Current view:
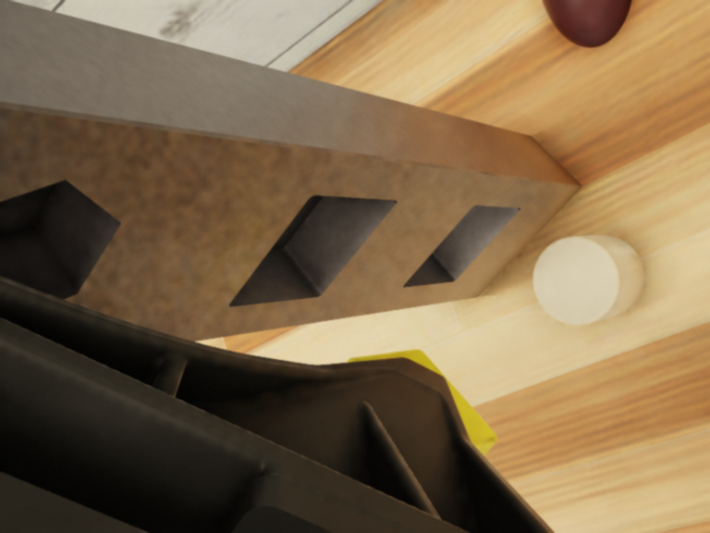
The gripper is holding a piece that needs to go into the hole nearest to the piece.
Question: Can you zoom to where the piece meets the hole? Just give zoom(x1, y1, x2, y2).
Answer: zoom(100, 50, 540, 490)
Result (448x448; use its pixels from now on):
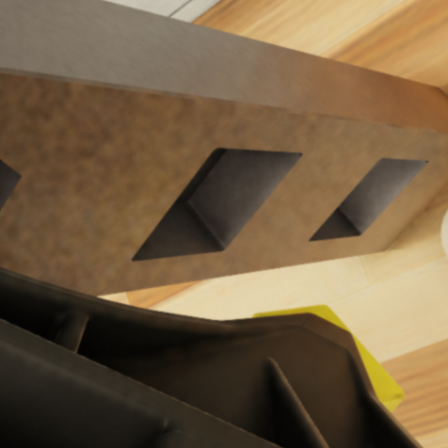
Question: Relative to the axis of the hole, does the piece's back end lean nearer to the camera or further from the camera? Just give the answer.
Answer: nearer
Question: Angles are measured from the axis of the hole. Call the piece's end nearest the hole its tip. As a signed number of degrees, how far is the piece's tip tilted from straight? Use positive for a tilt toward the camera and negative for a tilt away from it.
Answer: -8°
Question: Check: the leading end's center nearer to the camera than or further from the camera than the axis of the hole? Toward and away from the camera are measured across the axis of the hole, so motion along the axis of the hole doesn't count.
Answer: further
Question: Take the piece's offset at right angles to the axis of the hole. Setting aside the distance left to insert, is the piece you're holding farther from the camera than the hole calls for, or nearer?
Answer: Farther
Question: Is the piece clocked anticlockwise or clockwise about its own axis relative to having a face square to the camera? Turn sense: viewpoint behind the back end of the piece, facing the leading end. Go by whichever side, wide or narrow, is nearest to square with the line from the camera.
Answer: anticlockwise
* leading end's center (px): x=257, y=349
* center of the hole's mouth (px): x=220, y=205
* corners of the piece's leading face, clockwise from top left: x=250, y=308, x=326, y=302, x=263, y=383, x=184, y=399
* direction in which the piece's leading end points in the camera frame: [-0.57, -0.66, 0.49]
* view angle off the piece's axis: 67 degrees
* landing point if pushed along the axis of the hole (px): x=188, y=257
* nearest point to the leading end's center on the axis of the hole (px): x=295, y=299
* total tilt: 8 degrees
